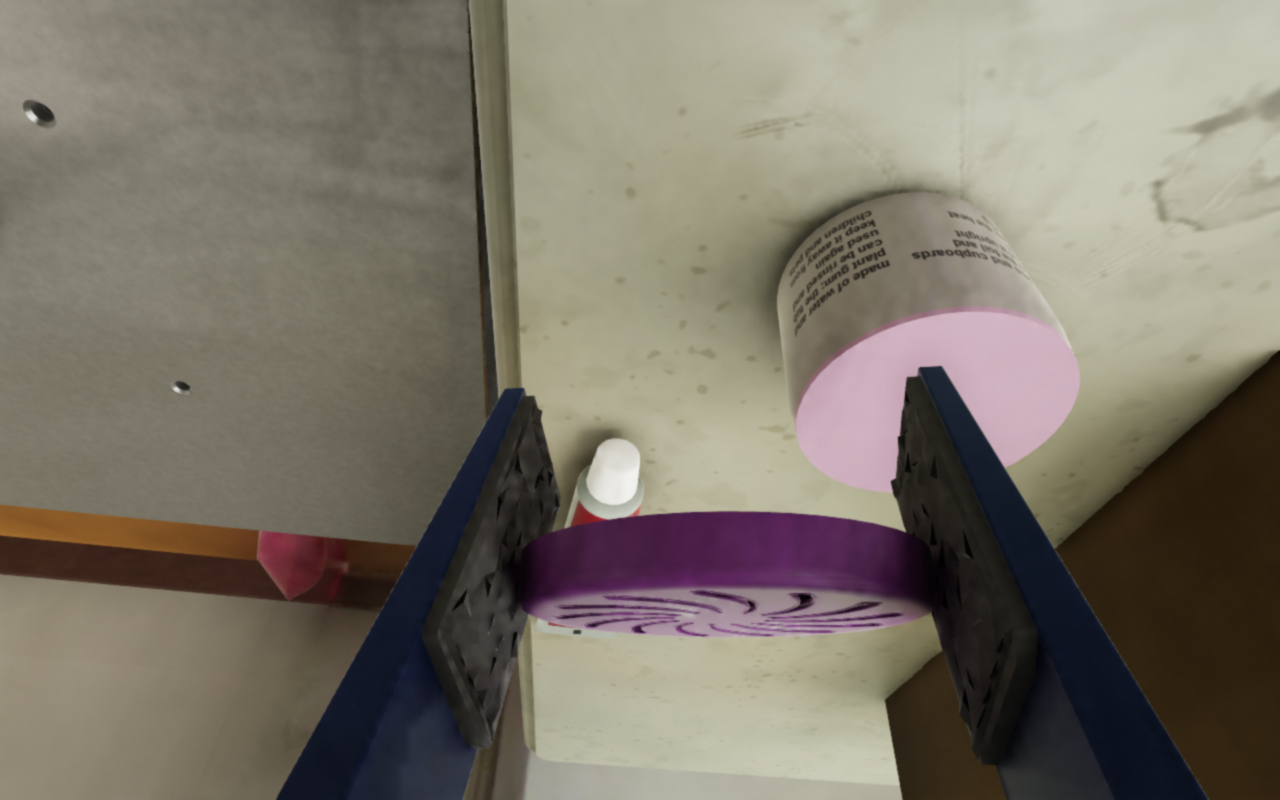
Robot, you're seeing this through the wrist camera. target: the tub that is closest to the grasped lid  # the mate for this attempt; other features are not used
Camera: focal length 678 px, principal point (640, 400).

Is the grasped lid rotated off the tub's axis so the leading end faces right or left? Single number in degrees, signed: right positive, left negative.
+5
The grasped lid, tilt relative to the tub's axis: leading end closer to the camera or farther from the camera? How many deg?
closer, 18°
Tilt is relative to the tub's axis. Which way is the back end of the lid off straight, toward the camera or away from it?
Away from the camera, by 18°.
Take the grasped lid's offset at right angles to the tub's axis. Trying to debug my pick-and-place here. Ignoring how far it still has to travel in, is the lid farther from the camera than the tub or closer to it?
Closer
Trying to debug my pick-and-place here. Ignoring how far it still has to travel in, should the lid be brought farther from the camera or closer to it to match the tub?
Farther
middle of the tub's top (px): (931, 415)
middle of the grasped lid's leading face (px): (719, 564)
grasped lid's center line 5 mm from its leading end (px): (720, 596)
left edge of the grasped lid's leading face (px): (541, 572)
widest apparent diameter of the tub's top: 290 px
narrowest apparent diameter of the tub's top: 170 px
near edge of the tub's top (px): (926, 316)
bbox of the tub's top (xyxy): [796, 310, 1079, 493]
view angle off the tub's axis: 51°
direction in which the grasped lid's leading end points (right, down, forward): [0.02, -0.91, 0.42]
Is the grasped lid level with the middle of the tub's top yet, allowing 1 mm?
no
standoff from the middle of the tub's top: 43.4 mm
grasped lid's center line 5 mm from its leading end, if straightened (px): (721, 593)
